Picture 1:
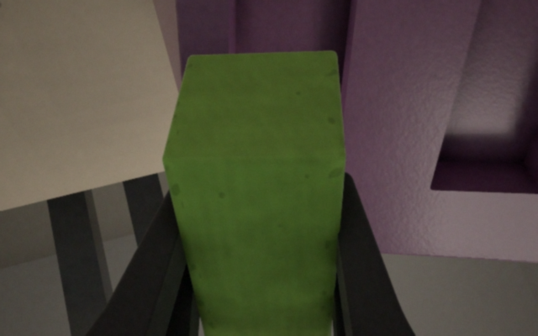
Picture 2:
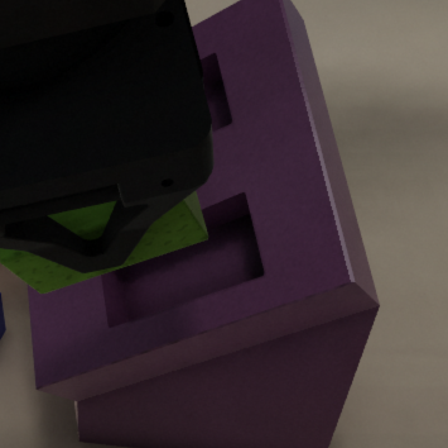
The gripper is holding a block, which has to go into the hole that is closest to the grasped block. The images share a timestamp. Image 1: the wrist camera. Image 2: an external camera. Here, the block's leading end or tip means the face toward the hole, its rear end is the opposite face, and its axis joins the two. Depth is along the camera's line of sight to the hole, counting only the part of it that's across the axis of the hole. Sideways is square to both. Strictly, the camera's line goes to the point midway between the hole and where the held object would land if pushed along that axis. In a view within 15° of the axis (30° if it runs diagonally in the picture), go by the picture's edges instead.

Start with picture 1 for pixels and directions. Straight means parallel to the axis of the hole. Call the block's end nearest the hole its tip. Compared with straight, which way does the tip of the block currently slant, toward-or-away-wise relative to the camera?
Toward the camera

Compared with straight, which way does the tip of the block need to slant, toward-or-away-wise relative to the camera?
Away from the camera

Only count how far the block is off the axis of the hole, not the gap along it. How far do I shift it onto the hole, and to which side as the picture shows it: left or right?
2.9 mm to the right

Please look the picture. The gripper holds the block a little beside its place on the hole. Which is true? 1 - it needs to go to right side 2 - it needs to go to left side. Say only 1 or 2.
1

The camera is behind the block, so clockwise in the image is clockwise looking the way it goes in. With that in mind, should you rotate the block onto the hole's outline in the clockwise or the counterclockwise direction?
Rotate it in the clockwise direction.

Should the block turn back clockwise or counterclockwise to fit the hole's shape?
clockwise

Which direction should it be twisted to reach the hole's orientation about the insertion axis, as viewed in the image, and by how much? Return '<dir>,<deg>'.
clockwise,3

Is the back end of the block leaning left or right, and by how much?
Right, 2°

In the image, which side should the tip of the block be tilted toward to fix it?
Right
